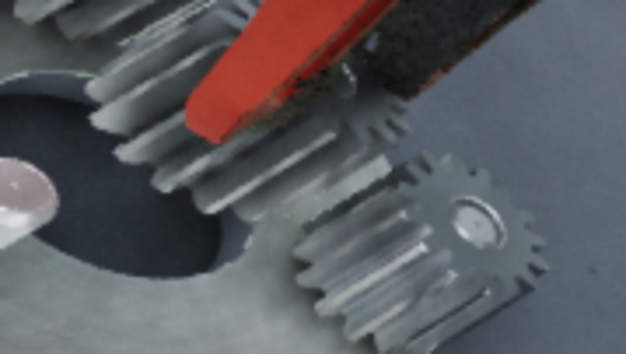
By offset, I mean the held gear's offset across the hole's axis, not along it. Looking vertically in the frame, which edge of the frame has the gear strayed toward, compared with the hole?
The bottom edge
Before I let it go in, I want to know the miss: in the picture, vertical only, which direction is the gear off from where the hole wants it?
Down
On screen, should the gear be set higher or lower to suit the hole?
higher
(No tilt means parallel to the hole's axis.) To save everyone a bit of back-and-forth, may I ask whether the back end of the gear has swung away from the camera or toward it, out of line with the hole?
Away
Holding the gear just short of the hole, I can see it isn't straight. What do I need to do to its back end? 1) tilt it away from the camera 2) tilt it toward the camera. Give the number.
2
